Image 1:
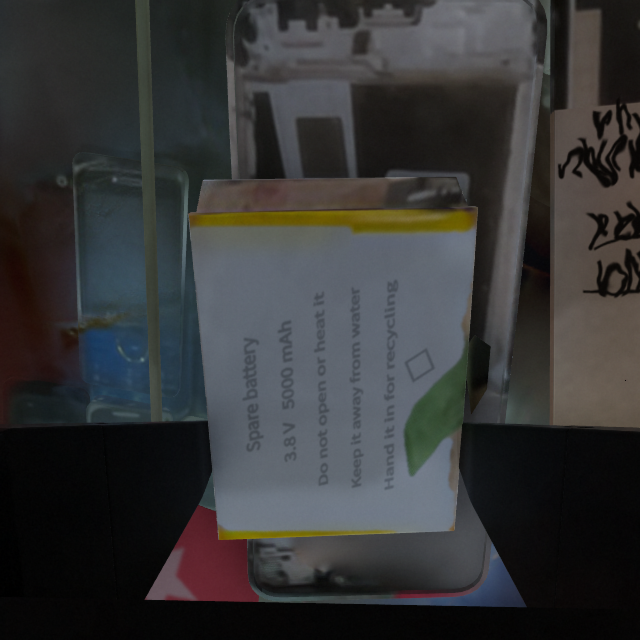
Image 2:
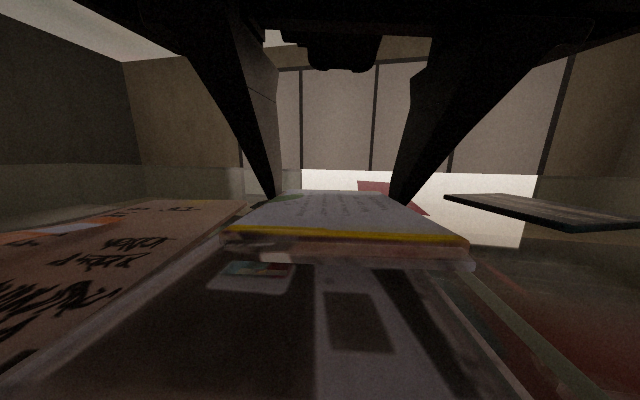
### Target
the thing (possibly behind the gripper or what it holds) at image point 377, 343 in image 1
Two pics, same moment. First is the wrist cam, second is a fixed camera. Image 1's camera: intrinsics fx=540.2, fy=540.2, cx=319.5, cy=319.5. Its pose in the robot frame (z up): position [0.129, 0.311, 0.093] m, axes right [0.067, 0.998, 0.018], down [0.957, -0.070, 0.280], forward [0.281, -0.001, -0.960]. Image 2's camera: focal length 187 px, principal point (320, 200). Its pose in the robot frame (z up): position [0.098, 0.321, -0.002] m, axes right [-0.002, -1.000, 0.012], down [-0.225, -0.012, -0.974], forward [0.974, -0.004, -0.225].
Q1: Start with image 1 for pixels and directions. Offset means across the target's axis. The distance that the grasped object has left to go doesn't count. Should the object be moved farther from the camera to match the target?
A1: No

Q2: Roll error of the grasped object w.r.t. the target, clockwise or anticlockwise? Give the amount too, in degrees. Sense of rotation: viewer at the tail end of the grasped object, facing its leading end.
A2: Anticlockwise, 1°

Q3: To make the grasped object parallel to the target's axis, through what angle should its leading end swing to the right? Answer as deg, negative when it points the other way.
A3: -1

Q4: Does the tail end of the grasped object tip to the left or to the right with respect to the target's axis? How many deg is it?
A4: Left, 1°

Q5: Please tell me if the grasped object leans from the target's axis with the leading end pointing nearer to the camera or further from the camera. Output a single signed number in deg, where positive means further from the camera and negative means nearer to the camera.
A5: -2

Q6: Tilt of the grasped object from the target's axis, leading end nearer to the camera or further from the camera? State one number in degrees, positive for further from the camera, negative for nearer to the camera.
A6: -2
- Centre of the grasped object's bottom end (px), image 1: (334, 371)
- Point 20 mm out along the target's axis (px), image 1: (389, 374)
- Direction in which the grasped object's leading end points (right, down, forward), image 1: [-0.01, -0.32, 0.95]
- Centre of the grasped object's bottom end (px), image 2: (335, 213)
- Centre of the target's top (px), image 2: (310, 223)
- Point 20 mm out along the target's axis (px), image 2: (310, 175)
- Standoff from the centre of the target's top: 3.2 mm
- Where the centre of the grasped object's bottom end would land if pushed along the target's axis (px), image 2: (334, 219)
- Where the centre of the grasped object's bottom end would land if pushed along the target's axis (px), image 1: (334, 366)

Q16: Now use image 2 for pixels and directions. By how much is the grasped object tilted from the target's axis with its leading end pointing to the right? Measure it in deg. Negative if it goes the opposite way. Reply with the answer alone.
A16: 0

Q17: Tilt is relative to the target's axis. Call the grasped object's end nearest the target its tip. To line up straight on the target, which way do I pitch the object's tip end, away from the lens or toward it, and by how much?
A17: Away from the lens, 2°

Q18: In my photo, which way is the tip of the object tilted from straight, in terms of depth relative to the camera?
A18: Toward the camera
